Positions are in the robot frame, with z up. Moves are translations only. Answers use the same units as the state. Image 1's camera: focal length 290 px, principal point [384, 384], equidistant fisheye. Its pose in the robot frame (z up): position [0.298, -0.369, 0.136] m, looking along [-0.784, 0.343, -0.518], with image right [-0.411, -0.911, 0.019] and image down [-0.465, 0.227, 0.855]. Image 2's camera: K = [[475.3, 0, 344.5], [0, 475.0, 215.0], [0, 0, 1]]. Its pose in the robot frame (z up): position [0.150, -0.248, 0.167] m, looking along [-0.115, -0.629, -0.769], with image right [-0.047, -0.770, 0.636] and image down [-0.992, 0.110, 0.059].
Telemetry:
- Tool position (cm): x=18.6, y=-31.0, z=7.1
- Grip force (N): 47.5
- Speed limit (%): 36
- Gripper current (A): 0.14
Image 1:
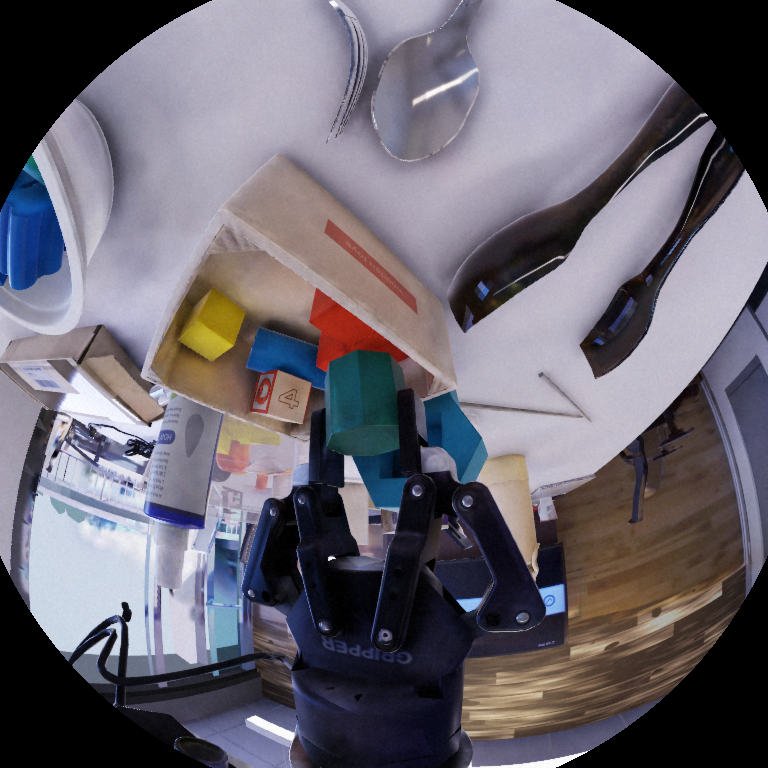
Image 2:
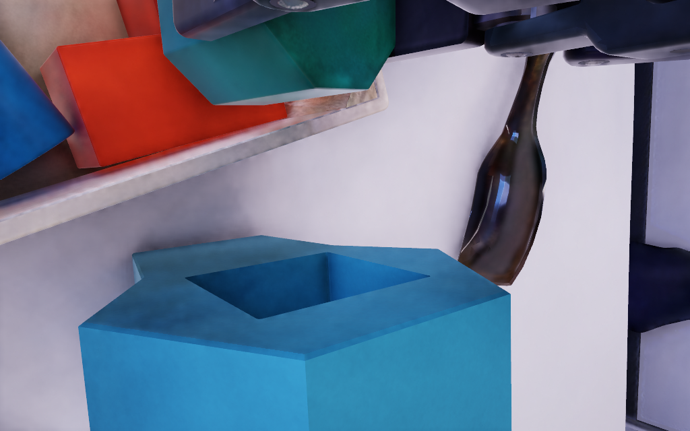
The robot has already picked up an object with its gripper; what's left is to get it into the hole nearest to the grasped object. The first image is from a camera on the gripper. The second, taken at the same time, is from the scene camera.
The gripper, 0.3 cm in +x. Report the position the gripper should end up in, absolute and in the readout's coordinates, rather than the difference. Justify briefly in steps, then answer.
Now at x=18.6, y=-31.0, z=7.1
Move by x=0.3, y=0.0, z=0.0
x: 18.6 + 0.3 = 18.9
y: -31.0 + 0.0 = -31.0
z: 7.1 + 0.0 = 7.1
=> x=18.9, y=-31.0, z=7.1
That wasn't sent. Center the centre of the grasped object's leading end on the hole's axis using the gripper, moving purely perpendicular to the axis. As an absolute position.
x=18.6, y=-31.0, z=7.4
